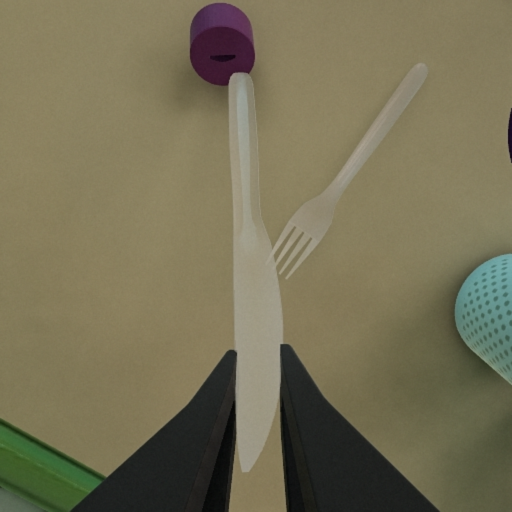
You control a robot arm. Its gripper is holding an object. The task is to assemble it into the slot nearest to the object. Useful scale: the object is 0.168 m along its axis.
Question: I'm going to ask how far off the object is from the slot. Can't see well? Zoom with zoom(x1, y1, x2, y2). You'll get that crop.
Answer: zoom(180, 20, 320, 160)
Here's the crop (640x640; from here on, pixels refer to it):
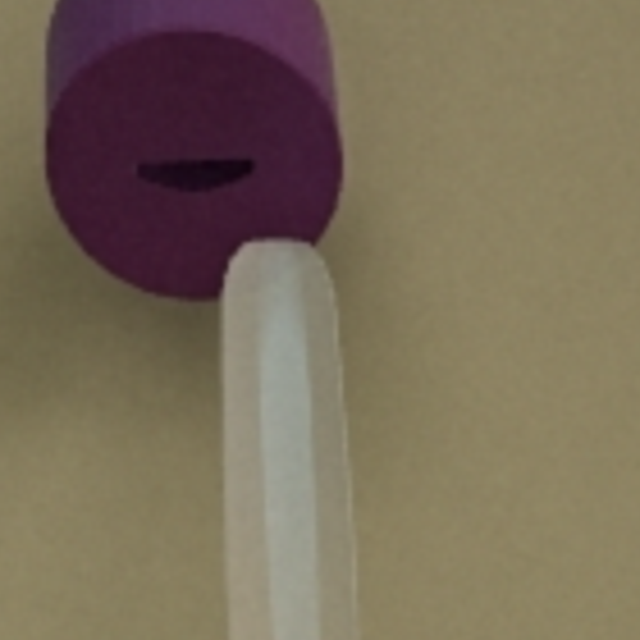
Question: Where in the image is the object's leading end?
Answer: (275, 241)
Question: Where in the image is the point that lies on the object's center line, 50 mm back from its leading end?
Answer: (295, 580)
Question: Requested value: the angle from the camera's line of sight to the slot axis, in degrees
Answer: 37°
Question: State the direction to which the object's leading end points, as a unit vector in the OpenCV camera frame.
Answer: [-0.06, -0.88, 0.47]
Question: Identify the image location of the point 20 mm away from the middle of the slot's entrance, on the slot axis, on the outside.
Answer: (201, 312)
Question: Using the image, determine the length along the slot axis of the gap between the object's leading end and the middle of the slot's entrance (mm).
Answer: 2.9 mm
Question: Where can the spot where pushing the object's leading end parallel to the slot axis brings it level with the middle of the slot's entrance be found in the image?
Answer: (273, 223)
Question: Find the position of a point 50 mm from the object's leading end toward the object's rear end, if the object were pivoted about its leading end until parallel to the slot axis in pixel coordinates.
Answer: (302, 608)
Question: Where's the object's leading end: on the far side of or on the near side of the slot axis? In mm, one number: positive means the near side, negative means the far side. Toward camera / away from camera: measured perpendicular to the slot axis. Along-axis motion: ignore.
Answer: -5.9
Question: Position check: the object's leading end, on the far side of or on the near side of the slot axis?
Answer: far side
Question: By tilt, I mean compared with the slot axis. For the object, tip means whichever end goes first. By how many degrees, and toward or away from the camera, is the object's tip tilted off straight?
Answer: 4 degrees, away from the camera.
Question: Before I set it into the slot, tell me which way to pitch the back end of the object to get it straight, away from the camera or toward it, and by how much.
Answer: Away from the camera by 4°
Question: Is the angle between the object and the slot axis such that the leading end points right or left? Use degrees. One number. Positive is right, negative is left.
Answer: 1
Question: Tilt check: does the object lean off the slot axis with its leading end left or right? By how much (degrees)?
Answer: right, 1°
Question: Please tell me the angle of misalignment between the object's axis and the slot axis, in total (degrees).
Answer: 4°
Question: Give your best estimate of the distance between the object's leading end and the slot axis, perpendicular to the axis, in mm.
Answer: 9.9 mm
